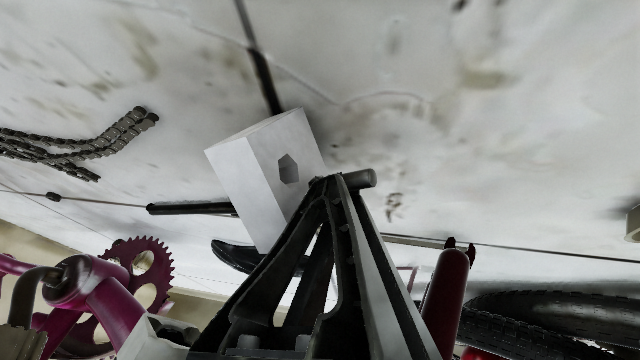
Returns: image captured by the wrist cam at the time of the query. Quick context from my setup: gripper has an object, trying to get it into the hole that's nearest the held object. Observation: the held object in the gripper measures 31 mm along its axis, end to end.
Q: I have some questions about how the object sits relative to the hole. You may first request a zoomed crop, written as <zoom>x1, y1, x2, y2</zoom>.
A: <zoom>250, 100, 390, 240</zoom>
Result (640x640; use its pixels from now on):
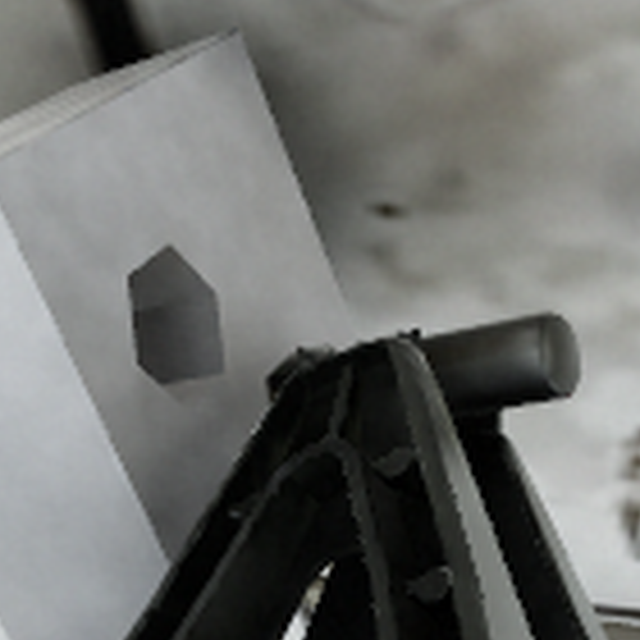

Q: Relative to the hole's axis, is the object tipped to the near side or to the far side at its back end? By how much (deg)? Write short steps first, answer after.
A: If it were straight, the object would be seen about 58° from end-on
It's seen about 54° from end-on
Its back end leans 58 - 54 = 4° to the near side, so its leading end points to the far side
So: near side, 4°

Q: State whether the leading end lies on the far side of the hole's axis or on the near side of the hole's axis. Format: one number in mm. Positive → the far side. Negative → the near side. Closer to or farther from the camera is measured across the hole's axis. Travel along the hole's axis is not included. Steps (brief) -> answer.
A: Leading end at (292, 405), hole at (178, 326)
Gap along the axis ≈ 6.9 mm
Pushed straight in, it lands at (238, 413)
Its miss has a component of 42.9 px to the far side
Scale that way ≈ 5.49 px/mm
Offset = 42.9 / 5.49 = 7.8 mm
So: 7.8

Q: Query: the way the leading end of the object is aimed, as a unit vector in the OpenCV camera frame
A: [-0.80, 0.17, 0.57]
